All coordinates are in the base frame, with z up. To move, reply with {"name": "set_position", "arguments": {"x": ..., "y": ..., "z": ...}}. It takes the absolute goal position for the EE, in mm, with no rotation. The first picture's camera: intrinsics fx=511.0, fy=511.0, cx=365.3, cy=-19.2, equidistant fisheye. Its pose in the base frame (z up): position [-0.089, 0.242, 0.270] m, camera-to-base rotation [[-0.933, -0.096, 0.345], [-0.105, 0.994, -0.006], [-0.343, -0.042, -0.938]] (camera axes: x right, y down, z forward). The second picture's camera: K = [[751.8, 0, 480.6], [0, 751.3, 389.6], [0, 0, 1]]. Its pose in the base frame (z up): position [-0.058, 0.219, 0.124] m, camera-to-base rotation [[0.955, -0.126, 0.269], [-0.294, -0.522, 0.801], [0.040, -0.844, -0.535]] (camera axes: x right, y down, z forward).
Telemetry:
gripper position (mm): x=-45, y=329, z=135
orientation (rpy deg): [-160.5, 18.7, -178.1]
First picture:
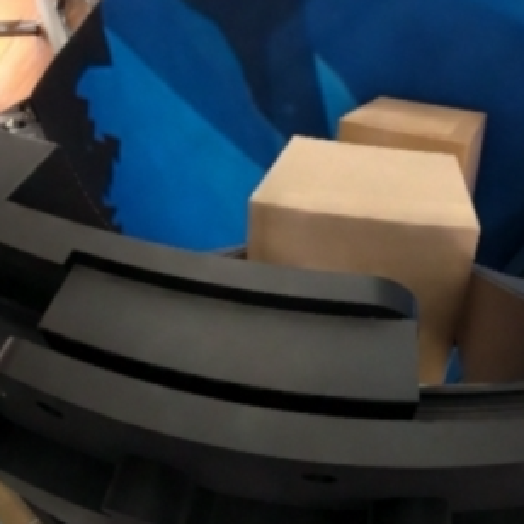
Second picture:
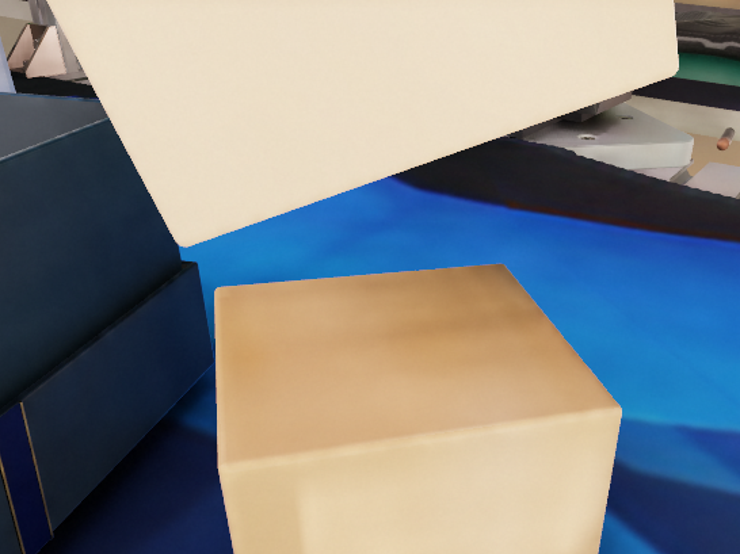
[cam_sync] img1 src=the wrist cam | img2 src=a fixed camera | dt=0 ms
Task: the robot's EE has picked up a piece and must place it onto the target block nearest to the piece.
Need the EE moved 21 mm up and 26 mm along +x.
{"name": "set_position", "arguments": {"x": -19, "y": 329, "z": 156}}

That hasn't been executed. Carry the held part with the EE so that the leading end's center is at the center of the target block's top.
{"name": "set_position", "arguments": {"x": -44, "y": 333, "z": 95}}
